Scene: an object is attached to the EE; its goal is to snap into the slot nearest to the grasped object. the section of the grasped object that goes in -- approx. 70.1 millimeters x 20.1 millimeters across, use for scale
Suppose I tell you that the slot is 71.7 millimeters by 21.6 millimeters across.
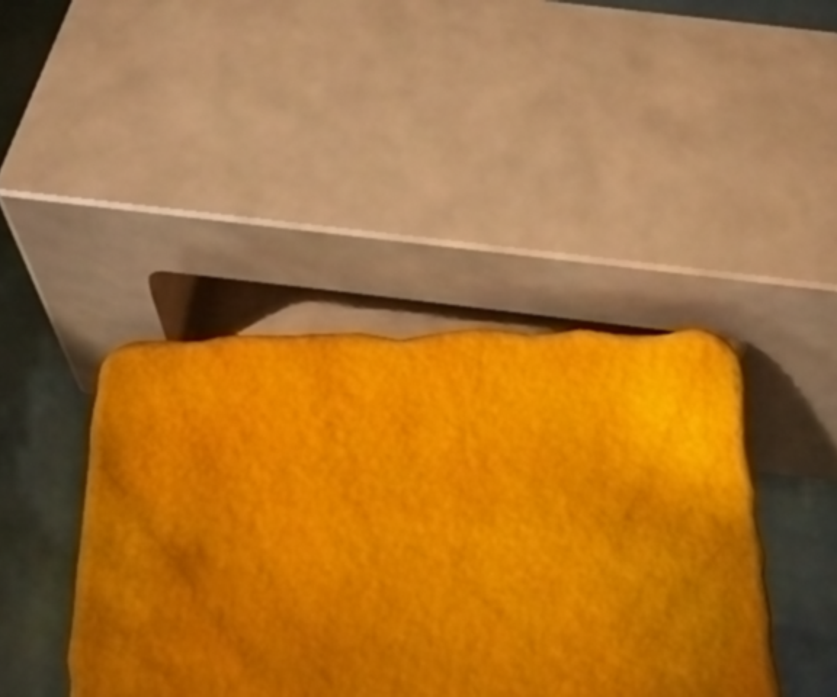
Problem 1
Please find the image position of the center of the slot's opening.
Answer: (442, 353)

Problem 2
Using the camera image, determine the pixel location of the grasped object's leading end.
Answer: (421, 355)

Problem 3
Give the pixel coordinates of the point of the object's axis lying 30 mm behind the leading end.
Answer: (426, 618)

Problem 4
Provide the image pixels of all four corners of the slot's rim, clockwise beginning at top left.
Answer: (143, 268), (750, 338), (708, 428), (172, 366)

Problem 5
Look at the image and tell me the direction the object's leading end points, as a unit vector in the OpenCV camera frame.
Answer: [-0.03, -0.93, 0.36]

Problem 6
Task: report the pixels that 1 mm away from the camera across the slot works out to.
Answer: 4.3

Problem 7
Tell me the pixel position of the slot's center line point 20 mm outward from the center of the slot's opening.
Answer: (423, 497)

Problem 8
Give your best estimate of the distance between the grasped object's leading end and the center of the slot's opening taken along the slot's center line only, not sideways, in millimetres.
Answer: 6.3 mm

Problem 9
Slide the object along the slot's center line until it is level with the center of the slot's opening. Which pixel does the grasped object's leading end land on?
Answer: (428, 310)

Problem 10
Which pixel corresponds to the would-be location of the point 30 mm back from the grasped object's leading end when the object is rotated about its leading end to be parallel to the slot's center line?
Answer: (385, 601)

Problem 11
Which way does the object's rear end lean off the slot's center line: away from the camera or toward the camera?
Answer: away

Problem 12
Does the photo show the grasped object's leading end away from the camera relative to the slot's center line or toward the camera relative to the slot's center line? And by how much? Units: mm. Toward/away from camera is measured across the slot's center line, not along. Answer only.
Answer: toward, 8.8 mm

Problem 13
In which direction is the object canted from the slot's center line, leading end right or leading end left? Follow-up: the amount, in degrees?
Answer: left, 9°

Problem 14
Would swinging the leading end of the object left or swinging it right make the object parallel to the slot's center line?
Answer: right

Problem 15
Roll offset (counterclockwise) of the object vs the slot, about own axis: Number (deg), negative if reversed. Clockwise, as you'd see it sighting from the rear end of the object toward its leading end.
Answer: -1
